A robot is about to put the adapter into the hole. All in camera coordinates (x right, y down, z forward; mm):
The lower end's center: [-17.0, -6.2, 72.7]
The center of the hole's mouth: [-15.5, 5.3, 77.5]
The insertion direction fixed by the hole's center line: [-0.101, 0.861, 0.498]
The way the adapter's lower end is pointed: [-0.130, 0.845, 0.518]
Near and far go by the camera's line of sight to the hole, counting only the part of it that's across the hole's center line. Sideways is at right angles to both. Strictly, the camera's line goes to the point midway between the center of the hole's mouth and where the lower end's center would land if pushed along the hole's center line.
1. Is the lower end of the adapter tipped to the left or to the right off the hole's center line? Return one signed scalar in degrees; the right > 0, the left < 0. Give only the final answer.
-1
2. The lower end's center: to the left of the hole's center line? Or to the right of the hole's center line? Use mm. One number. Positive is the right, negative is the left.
-2.4
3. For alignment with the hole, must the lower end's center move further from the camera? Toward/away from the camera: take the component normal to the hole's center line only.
No
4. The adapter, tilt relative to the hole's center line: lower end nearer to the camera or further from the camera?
Further
